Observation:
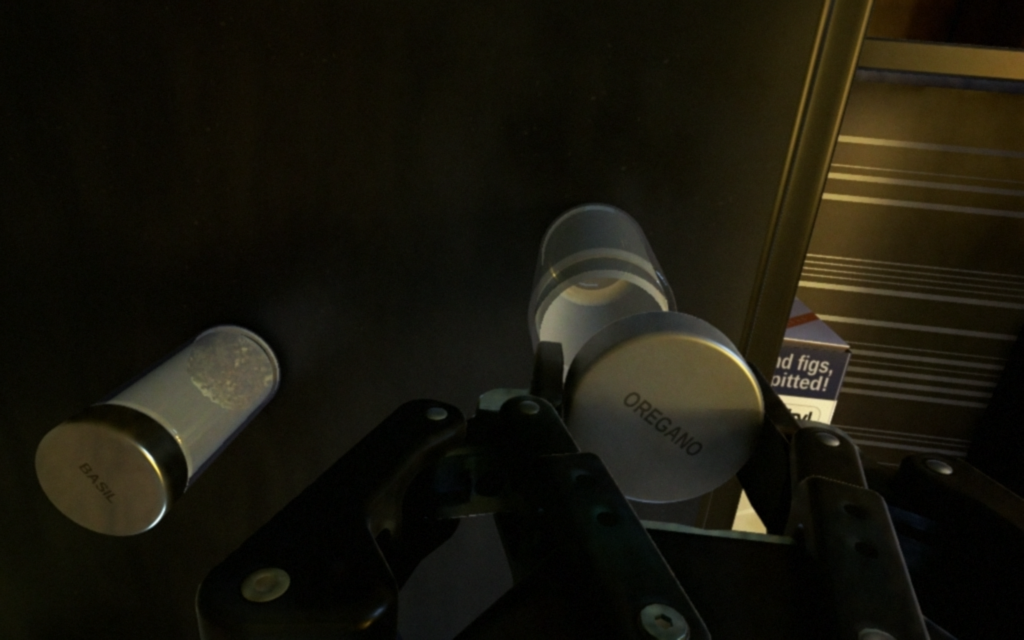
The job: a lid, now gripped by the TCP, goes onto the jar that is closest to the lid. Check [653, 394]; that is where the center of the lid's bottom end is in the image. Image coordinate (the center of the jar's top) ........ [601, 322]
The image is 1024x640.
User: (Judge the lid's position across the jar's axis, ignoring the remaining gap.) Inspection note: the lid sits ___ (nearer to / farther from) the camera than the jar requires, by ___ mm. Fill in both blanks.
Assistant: Farther from, 9 mm
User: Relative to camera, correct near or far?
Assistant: Near
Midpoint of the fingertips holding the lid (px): [639, 376]
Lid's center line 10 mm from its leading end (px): [660, 415]
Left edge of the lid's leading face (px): [565, 411]
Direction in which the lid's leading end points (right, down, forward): [0.06, -0.37, 0.93]
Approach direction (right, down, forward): [0.09, -0.36, 0.93]
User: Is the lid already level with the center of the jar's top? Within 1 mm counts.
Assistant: No
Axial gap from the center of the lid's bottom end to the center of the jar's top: 32 mm
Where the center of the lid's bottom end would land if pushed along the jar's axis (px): [639, 343]
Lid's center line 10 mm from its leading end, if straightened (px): [659, 415]
